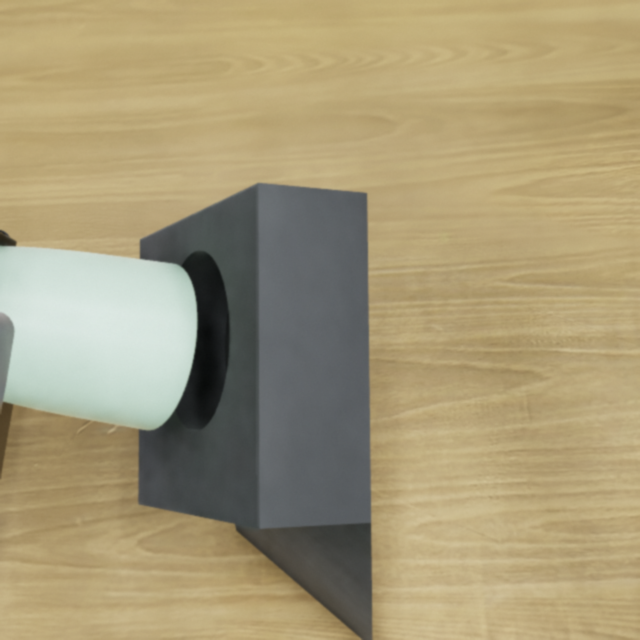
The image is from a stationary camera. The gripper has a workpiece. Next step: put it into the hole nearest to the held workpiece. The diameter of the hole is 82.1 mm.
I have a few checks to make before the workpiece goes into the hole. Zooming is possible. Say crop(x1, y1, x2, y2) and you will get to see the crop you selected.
crop(0, 130, 390, 520)
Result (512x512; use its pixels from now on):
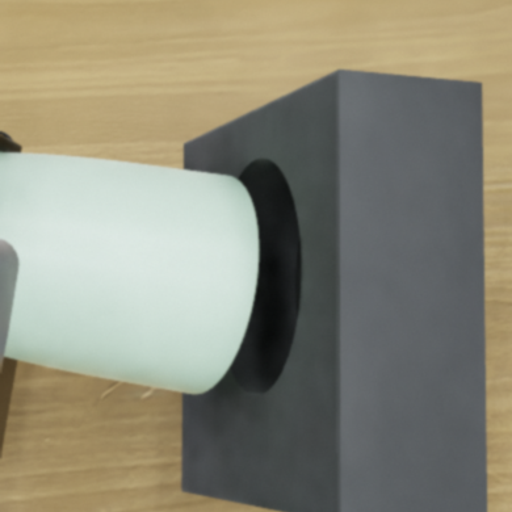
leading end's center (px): (210, 283)
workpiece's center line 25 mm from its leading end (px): (143, 273)
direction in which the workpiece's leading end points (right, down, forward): [0.85, 0.16, 0.51]
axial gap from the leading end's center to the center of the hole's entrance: 8.2 mm
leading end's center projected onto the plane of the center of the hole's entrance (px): (232, 284)

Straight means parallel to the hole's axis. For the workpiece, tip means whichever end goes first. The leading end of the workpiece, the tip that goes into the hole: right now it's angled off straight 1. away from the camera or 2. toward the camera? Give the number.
1

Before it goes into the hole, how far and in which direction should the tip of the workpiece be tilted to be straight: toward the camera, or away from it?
5° toward the camera

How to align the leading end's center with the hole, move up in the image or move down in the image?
up

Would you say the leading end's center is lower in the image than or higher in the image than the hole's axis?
lower

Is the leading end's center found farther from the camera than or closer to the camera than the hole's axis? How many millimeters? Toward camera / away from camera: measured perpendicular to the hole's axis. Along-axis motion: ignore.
24.6 mm farther

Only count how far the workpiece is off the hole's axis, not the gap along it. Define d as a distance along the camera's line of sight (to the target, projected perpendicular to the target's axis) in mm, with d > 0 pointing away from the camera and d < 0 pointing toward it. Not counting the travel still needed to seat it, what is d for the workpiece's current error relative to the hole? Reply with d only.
24.6

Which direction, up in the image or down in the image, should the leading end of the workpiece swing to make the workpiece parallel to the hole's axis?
up

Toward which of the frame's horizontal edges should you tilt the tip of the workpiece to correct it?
Toward the top edge
